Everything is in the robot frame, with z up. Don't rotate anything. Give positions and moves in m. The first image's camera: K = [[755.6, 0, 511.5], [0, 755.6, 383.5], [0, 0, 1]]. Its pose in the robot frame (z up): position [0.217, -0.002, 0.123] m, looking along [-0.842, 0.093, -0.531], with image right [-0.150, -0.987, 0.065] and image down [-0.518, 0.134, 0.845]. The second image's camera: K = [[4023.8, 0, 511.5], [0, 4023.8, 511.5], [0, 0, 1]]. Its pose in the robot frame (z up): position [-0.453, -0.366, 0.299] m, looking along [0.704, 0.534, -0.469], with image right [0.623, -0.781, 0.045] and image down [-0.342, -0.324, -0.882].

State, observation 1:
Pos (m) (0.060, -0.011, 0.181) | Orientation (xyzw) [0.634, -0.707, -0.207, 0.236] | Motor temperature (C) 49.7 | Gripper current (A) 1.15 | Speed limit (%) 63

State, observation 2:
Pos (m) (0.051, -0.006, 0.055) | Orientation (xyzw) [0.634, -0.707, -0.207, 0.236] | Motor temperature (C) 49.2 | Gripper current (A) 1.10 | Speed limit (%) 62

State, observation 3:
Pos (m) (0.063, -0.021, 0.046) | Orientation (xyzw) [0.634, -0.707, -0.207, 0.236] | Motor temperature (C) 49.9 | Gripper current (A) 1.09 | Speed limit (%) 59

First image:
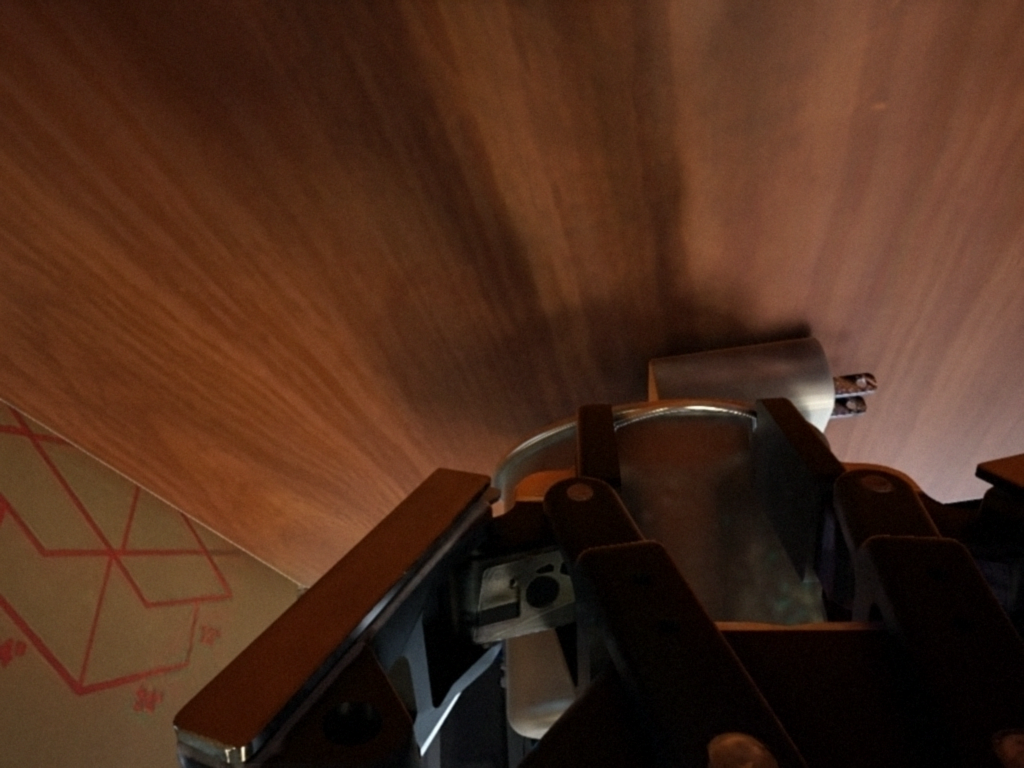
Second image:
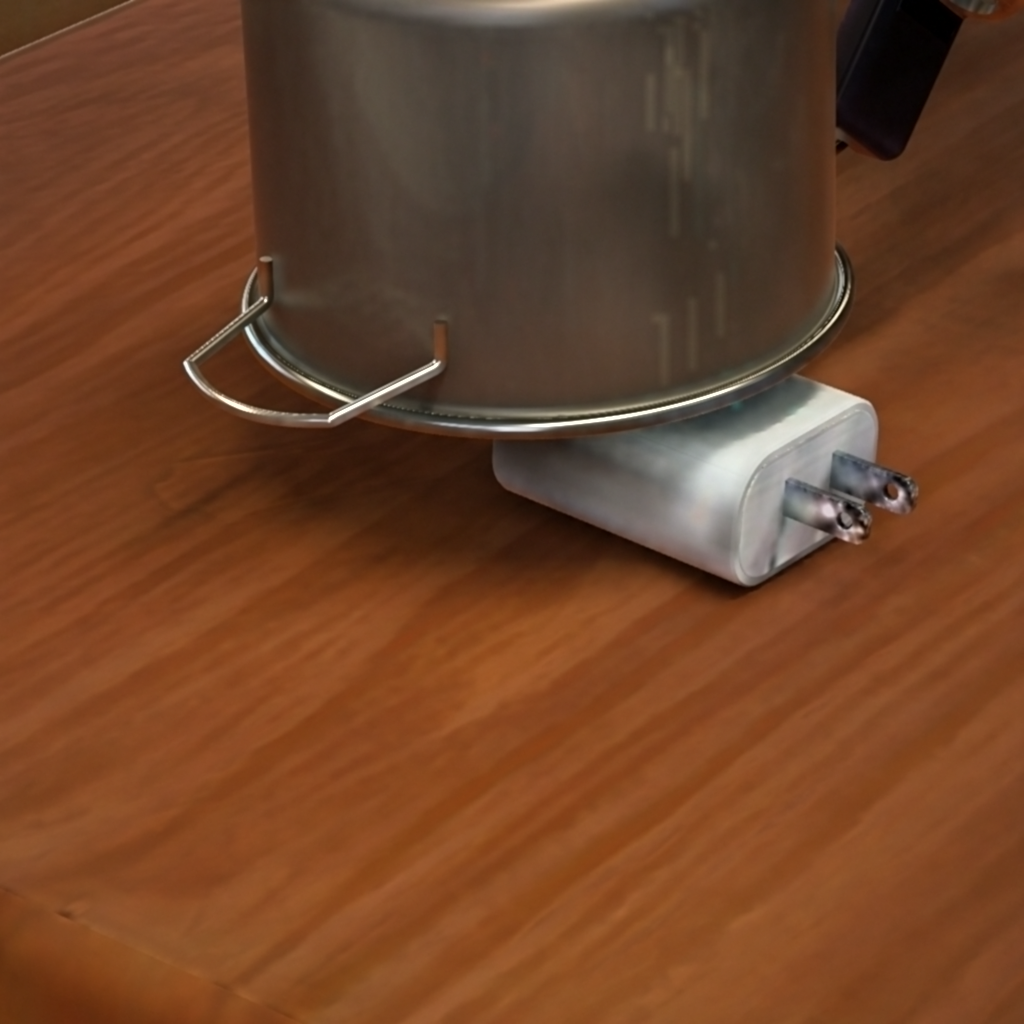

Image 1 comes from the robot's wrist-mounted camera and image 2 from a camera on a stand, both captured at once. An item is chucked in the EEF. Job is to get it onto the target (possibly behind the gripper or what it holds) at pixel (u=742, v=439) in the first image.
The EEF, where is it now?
(0.063, -0.021, 0.046)
